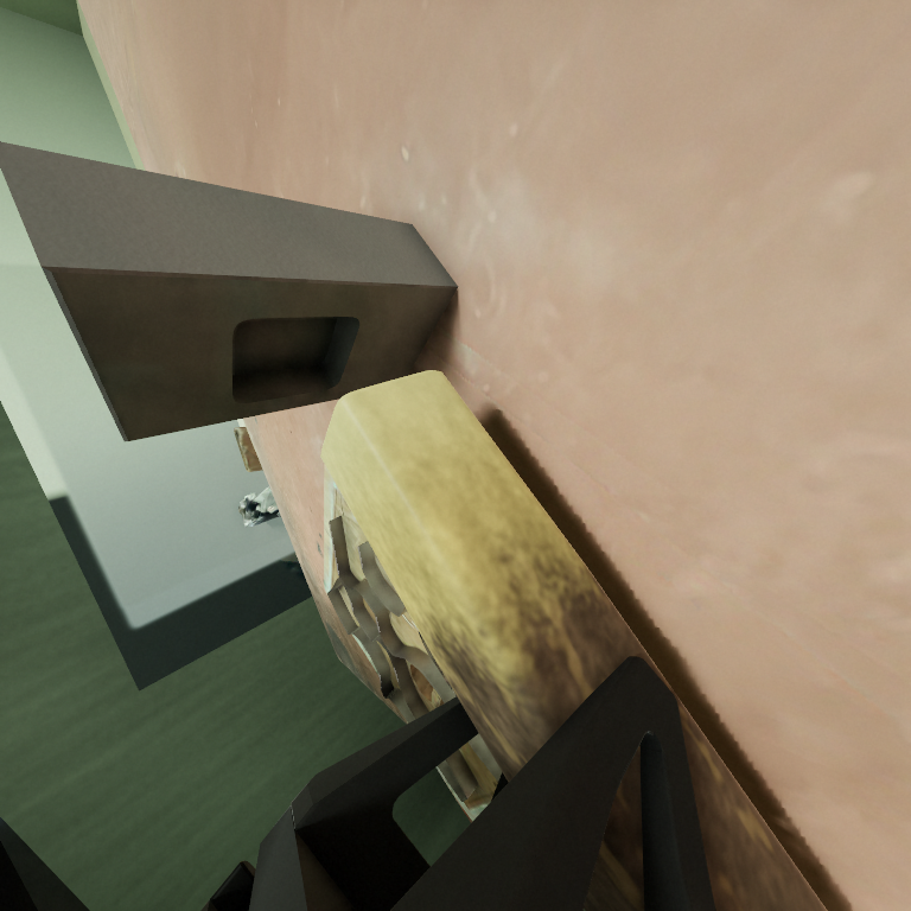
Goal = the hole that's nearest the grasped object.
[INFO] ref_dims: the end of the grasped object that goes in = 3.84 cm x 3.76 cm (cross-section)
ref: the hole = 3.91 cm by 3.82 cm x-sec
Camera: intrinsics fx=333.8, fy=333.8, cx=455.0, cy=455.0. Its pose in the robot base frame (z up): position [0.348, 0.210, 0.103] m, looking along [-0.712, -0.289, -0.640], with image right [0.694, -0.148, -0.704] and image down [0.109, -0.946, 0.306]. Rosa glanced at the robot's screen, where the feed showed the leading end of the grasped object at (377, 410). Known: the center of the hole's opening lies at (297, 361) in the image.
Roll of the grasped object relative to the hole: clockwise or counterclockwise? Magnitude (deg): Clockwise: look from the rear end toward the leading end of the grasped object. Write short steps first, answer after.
Across its leading end, its midline runs from (324, 427) to (419, 395)
Matched to the hole, that would run from (325, 425) to (418, 397)
So it's rolled about 4° counterclockwise
So: counterclockwise, 4°
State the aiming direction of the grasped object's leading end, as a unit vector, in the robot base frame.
[-0.57, 0.82, 0.05]
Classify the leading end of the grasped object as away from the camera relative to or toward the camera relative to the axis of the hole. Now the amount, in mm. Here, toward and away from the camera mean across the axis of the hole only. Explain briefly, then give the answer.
Leading end at (377, 410), hole at (297, 361)
Gap along the axis ≈ 29.8 mm
Pushed straight in, it lands at (334, 341)
Its miss has a component of 2.4 px toward the camera
Scale that way ≈ 1.93 px/mm
Offset = 2.4 / 1.93 = 1.2 mm
So: toward, 1.2 mm
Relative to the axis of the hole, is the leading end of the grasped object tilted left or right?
left
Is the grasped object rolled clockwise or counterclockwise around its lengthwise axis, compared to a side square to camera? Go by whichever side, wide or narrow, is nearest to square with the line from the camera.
clockwise
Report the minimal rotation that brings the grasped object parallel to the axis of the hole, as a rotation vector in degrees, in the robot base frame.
[-2, -2, 2]
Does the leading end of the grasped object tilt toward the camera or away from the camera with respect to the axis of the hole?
toward
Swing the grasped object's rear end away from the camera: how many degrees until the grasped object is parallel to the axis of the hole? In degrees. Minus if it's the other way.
-3
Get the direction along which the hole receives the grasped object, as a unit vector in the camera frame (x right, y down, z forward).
[-0.53, -0.82, 0.19]
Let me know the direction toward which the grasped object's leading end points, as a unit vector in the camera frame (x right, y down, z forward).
[-0.55, -0.82, 0.14]
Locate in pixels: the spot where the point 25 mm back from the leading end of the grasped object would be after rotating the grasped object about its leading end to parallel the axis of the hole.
(416, 473)
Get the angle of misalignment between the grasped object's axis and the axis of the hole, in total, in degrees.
3°
